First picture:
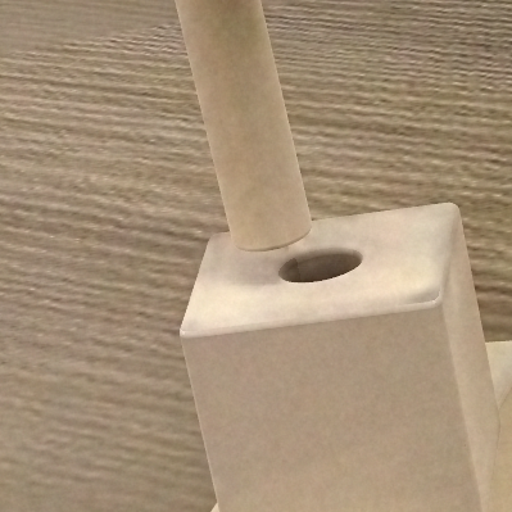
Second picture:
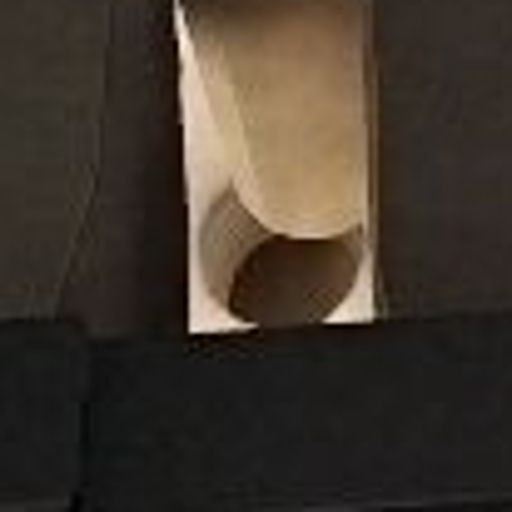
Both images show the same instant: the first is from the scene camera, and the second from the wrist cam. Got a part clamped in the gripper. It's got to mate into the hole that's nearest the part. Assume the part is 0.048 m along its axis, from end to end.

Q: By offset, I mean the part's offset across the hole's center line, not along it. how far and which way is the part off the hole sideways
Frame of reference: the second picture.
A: 2 mm right
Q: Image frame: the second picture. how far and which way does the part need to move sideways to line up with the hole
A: 2 mm left
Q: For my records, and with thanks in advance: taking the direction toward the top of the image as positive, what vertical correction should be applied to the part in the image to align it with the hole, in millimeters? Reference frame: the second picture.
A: -4 mm
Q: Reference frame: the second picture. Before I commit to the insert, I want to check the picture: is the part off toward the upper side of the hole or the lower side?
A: It's off toward the upper side in the picture.
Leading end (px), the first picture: (273, 236)
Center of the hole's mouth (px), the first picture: (320, 263)
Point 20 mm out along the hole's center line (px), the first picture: (285, 101)
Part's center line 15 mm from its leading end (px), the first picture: (244, 115)
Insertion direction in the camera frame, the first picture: [0.22, 0.90, 0.38]
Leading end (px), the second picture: (313, 161)
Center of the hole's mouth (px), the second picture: (281, 248)
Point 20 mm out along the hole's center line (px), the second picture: (256, 172)
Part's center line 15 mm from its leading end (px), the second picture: (300, 92)
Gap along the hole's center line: 5 mm
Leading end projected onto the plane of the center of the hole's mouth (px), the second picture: (317, 178)
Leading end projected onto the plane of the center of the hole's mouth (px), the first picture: (281, 273)
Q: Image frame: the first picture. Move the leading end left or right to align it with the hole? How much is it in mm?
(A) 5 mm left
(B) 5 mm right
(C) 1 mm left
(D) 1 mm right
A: B
